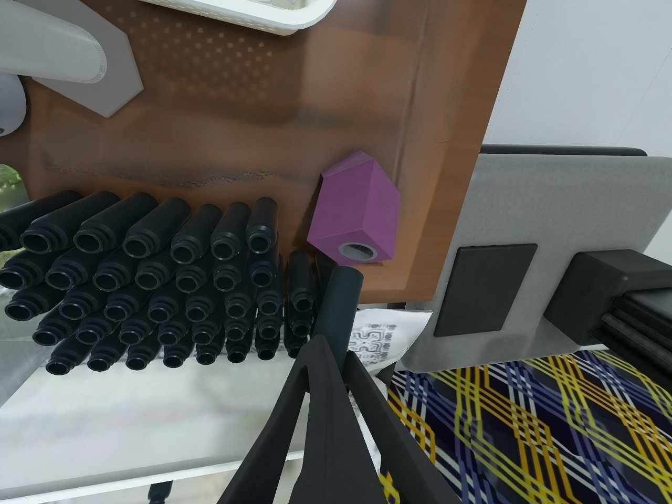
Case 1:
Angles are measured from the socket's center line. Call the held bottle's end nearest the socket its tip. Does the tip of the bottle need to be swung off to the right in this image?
No.

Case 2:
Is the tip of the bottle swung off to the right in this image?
Yes.

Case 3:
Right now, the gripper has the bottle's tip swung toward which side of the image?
Right

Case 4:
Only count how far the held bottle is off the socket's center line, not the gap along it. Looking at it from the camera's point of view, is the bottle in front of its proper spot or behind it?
front

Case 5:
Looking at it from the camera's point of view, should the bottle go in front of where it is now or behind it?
behind

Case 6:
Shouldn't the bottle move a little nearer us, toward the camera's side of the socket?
No

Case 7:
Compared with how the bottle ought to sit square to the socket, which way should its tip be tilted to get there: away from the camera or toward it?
Toward it

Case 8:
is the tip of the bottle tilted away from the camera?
yes

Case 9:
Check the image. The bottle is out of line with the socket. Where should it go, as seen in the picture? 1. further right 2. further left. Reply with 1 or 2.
1

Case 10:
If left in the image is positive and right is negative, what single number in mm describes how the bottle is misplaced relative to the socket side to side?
+3.2 mm
